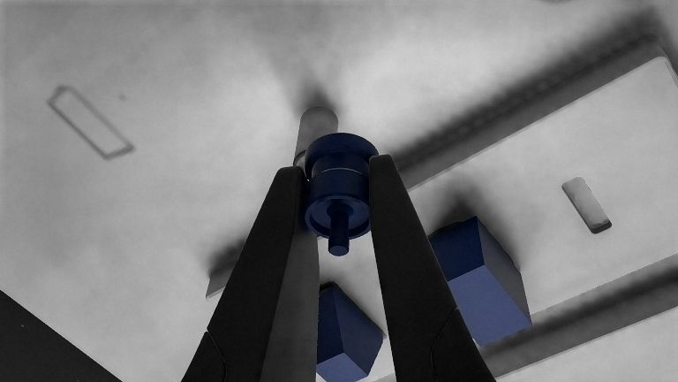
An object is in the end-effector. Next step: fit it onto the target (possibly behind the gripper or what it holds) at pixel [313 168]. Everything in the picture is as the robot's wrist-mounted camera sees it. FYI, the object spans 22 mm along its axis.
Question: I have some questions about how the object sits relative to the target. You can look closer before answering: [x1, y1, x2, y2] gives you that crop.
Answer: [230, 90, 430, 290]
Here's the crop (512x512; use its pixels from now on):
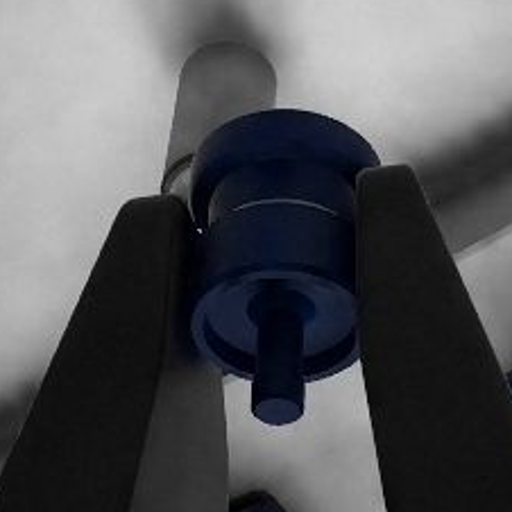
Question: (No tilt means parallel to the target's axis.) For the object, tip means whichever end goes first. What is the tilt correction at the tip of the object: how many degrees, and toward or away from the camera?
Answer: 11° away from the camera
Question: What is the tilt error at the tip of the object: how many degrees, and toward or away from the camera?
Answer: 11° toward the camera
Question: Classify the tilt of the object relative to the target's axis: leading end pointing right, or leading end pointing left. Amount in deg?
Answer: Left, 2 degrees
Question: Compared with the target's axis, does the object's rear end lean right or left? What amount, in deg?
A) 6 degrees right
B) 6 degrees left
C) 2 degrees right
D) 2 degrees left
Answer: C
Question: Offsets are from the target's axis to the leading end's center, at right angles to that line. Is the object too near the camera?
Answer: Yes
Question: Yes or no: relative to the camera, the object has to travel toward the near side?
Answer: No
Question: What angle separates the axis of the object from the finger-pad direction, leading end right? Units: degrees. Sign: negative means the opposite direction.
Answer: 0
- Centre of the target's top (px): [213, 199]
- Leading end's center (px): [286, 174]
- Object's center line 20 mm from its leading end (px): [278, 385]
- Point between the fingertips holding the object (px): [271, 214]
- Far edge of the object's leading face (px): [278, 239]
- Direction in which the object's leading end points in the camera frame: [0.03, -0.74, 0.67]
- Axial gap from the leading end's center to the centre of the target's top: 2.0 mm
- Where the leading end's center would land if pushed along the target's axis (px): [287, 159]
